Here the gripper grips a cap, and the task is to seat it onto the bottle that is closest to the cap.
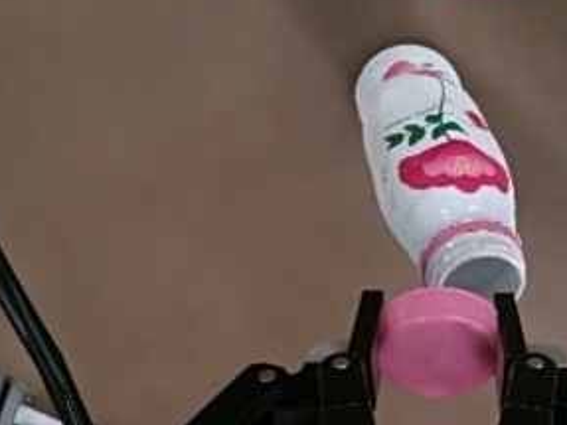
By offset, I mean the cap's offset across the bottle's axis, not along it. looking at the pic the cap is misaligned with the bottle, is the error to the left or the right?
to the left
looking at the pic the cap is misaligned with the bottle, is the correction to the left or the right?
to the right
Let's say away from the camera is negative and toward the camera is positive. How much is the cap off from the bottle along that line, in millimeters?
+12.8 mm
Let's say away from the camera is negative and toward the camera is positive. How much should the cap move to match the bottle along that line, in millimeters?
-12.8 mm
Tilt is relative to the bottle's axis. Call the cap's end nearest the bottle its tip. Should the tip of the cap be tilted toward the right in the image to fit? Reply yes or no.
no
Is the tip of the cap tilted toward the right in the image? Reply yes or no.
yes
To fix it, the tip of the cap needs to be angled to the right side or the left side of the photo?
It needs to be angled to the left side.
